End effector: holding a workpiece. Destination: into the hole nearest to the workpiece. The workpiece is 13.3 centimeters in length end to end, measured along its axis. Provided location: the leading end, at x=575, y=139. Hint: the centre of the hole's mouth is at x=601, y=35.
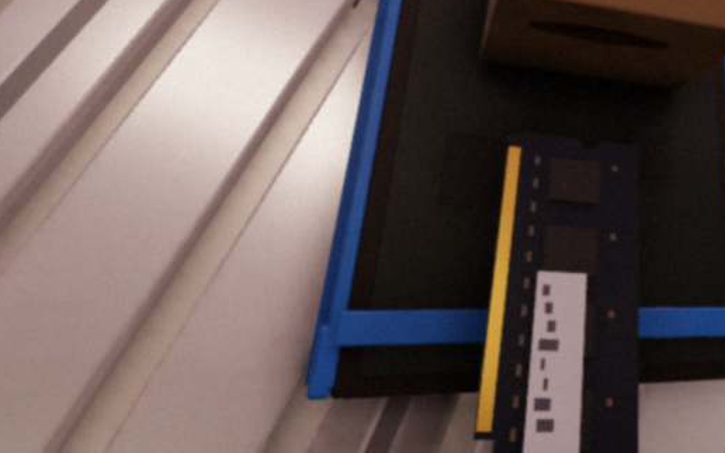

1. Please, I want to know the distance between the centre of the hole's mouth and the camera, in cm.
14.6 cm
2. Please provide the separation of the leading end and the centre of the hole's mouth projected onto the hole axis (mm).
25.2
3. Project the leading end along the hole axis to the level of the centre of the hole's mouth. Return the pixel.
x=584, y=36
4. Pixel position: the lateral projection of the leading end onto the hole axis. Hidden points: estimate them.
x=593, y=138
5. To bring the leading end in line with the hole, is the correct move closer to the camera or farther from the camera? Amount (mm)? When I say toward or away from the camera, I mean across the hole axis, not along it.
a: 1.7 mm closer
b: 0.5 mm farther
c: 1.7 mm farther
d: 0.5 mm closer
a
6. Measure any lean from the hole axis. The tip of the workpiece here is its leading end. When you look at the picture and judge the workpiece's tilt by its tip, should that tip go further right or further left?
The tip should go further right.
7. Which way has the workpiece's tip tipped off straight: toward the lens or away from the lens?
Away from the lens, by 6°.
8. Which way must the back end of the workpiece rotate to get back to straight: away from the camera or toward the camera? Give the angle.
Away from the camera, 6°
